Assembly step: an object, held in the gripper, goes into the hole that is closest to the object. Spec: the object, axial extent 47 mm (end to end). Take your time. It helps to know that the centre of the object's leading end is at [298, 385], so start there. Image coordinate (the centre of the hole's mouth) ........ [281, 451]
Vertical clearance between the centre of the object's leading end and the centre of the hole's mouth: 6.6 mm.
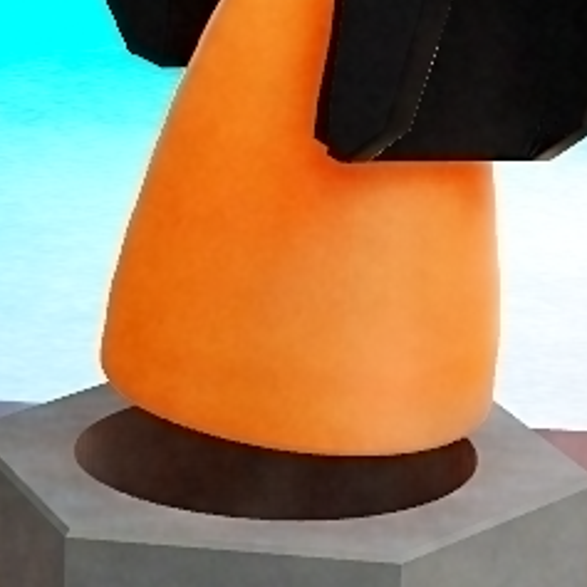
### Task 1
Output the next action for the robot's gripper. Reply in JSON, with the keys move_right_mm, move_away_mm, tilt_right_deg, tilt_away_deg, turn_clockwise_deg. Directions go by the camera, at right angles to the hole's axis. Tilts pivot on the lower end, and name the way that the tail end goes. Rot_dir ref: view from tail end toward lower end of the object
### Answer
{"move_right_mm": -1.4, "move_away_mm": 0.5, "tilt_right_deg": -5, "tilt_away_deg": 2, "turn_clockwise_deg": 0}
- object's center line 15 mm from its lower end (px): [319, 230]
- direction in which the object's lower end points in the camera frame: [-0.15, 0.93, 0.33]
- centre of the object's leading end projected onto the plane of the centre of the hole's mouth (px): [296, 453]
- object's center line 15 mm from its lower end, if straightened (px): [304, 227]
